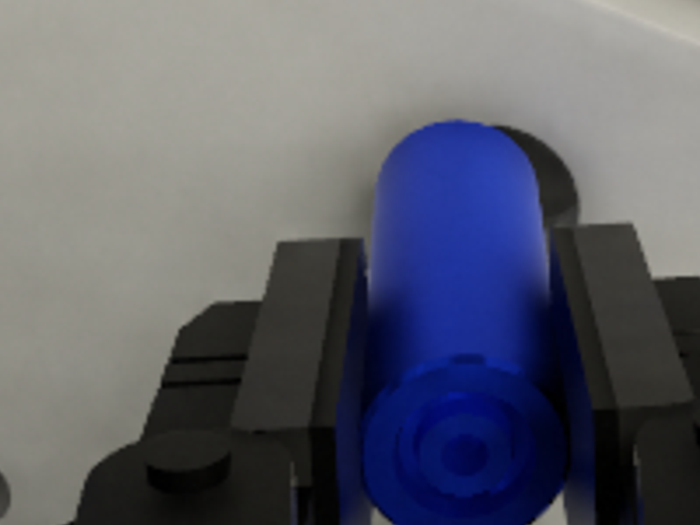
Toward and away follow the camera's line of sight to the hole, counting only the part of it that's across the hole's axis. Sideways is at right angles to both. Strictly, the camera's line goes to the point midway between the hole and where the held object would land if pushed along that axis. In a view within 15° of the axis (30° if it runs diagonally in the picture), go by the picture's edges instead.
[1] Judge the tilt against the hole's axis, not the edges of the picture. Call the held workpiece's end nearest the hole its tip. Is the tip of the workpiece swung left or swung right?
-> It's swung left.

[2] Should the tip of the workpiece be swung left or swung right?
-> It should be swung right.

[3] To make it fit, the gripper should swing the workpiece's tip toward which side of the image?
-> Right

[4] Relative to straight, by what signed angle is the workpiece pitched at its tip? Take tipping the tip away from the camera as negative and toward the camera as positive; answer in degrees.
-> -8°

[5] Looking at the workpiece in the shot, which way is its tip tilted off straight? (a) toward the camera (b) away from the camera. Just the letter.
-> b

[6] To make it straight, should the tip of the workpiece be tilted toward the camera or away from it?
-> The tip should be tilted 8° toward the camera.

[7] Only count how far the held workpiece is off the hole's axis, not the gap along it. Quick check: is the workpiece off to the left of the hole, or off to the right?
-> It's off to the left.

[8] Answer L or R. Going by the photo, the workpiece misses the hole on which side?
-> L
